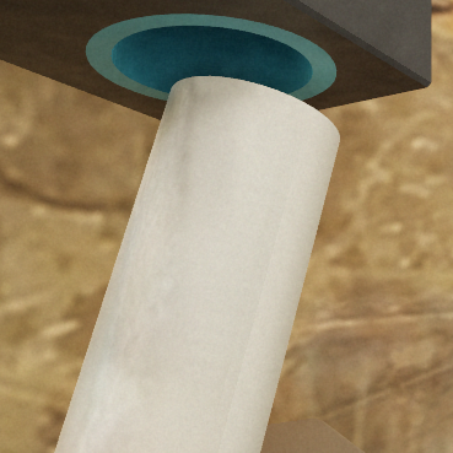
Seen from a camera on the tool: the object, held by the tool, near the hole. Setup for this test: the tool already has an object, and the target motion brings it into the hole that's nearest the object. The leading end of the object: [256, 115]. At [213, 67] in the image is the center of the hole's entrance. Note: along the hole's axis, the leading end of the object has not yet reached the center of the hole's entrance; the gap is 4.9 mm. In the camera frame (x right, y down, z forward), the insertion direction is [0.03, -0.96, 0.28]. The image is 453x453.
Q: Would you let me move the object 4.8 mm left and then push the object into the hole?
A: Not yet. Tilt the object's rear end 12 deg right, pivoting on its leading end. Then make that move, and push it straight in.
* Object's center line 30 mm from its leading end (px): [172, 405]
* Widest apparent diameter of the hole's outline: 202 px
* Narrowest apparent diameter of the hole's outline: 73 px
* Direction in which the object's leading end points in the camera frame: [0.24, -0.93, 0.29]
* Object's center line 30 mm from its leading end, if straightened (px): [238, 414]
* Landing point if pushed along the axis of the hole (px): [258, 71]
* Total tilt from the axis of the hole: 12 deg
